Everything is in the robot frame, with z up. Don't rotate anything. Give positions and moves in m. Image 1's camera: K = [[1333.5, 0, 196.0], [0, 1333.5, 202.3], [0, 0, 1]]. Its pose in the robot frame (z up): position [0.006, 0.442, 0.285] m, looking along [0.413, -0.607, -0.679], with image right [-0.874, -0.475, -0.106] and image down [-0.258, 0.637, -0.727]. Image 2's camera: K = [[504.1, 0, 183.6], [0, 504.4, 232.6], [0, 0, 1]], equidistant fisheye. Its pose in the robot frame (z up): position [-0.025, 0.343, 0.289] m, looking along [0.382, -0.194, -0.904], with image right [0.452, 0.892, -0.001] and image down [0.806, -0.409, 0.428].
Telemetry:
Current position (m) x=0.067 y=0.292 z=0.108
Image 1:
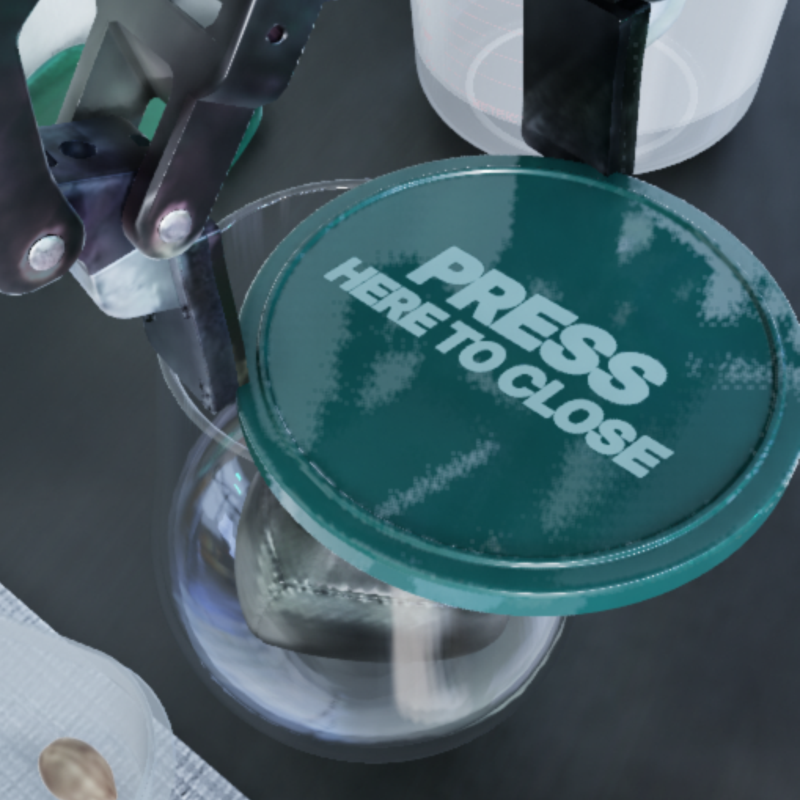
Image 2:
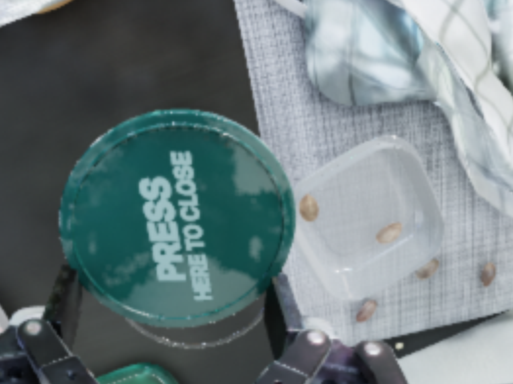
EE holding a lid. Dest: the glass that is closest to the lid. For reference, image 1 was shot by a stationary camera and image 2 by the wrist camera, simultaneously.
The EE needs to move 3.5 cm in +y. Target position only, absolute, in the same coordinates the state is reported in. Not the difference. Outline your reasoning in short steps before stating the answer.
Now at x=0.067 y=0.292 z=0.108
Move by x=0.000 y=0.035 z=0.000
x: 0.067 + 0.000 = 0.067
y: 0.292 + 0.035 = 0.327
z: 0.108 + 0.000 = 0.108
Final answer: x=0.067 y=0.327 z=0.108

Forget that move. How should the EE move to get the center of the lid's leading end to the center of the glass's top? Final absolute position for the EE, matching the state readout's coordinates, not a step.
x=0.096 y=0.284 z=0.099
